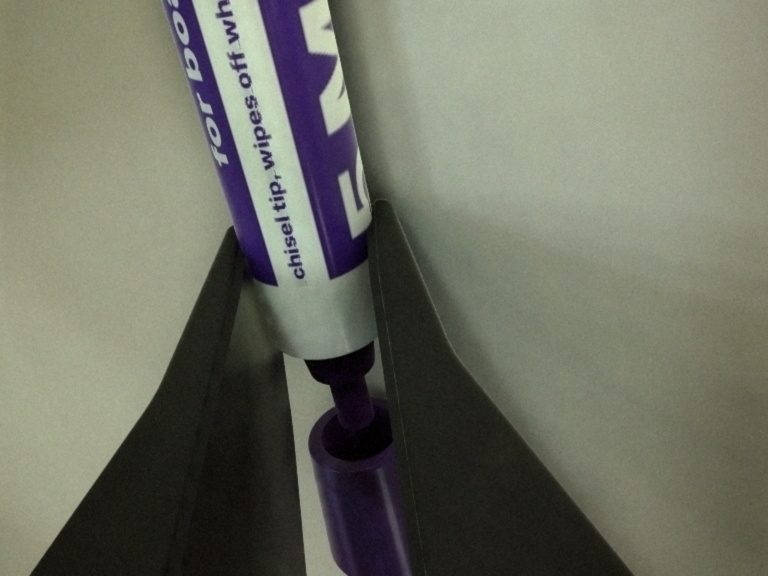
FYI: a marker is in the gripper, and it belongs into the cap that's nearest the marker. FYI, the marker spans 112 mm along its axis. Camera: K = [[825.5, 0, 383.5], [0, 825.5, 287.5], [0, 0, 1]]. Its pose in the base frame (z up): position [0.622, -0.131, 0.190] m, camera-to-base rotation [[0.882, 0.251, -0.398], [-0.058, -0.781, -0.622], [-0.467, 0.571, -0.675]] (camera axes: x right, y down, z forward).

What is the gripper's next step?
It's lined up and straight, so slide it straight in.

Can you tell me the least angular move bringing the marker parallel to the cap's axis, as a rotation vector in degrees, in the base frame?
[1, 0, 0]

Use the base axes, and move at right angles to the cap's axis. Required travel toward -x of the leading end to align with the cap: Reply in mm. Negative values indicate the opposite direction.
0.1

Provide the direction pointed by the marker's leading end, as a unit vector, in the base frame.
[0.15, -0.99, 0.02]

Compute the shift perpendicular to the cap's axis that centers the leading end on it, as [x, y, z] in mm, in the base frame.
[-0.1, 0.0, 0.1]

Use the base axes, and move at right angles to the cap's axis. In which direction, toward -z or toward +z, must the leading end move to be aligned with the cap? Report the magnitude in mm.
0.1 mm +z
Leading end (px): [359, 427]
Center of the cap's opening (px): [359, 431]
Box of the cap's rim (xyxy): [321, 404, 397, 460]
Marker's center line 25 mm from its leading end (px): [321, 284]
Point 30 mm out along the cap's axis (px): [312, 257]
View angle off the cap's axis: 47 degrees
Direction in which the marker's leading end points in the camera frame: [0.18, 0.82, 0.54]
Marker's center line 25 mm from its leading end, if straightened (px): [321, 285]
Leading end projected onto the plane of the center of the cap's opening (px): [360, 431]
